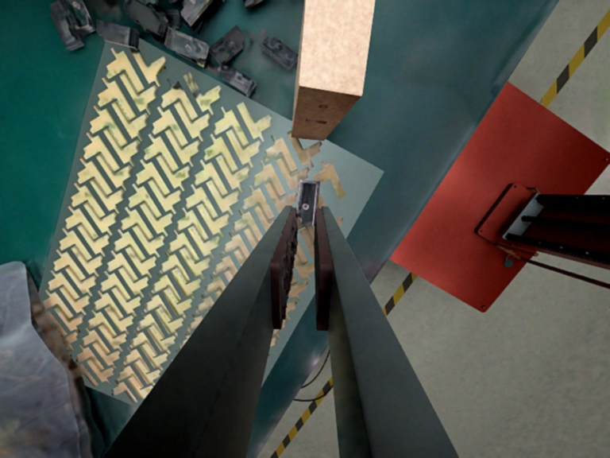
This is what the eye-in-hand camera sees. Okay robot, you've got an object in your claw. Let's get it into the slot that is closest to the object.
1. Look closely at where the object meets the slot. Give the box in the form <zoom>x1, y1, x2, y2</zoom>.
<zoom>230, 40, 430, 240</zoom>
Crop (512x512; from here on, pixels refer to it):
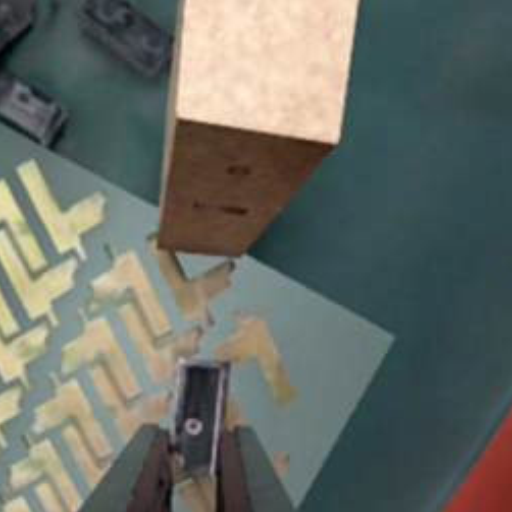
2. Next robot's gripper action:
Twist the object 14° counterclockwise, as seen from its back end. Shift the object 3.1 mm away from the camera. Then push it straight in.
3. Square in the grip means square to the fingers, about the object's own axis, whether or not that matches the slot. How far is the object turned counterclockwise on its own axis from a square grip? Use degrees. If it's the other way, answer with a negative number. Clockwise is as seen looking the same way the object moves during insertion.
-22
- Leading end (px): [205, 359]
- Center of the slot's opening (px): [220, 208]
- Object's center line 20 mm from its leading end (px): [195, 469]
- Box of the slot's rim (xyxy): [192, 201, 249, 215]
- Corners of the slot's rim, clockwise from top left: [194, 201], [249, 209], [245, 215], [192, 208]
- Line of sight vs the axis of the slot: 72°
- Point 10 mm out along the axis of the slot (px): [214, 269]
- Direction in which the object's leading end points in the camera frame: [0.09, -0.98, -0.18]
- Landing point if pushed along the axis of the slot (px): [221, 202]
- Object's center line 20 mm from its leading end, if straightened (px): [194, 469]
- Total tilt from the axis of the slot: 1°
